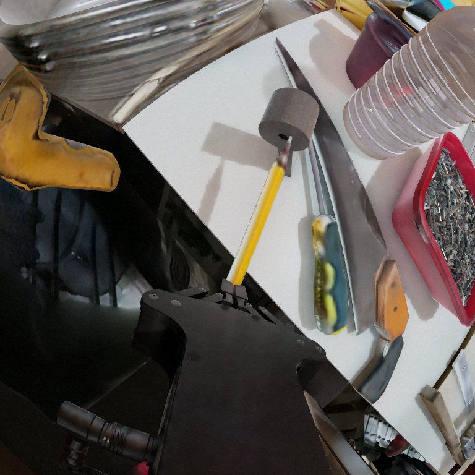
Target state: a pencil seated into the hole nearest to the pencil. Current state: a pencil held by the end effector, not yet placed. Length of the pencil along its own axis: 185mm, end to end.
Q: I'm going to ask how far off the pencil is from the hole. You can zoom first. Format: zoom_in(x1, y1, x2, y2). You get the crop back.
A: zoom_in(230, 100, 330, 200)
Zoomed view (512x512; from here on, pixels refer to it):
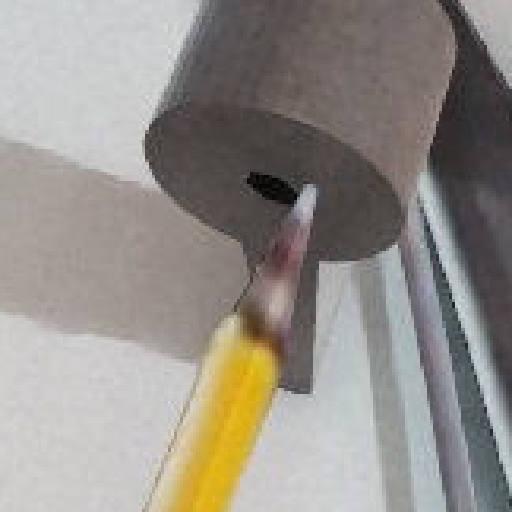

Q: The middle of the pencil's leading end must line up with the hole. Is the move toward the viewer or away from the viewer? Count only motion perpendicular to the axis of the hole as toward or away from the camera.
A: away

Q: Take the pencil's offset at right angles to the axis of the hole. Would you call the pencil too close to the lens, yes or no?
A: Yes

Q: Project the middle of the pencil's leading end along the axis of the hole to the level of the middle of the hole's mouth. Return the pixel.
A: (312, 182)

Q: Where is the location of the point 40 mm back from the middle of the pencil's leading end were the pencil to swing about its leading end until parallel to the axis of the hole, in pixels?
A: (223, 441)

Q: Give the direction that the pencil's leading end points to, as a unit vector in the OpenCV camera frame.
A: [0.37, -0.93, -0.03]

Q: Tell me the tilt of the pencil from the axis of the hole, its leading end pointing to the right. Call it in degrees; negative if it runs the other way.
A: 2

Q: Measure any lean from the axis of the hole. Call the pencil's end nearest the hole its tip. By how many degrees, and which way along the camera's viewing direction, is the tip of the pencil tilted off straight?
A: 6° toward the camera

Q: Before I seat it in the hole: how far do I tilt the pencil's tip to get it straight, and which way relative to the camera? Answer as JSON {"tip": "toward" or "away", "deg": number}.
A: {"tip": "away", "deg": 6}

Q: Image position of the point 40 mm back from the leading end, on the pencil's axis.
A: (212, 446)

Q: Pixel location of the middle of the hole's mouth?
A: (272, 188)

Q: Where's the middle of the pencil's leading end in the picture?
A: (311, 187)

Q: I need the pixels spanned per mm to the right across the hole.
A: 7.0
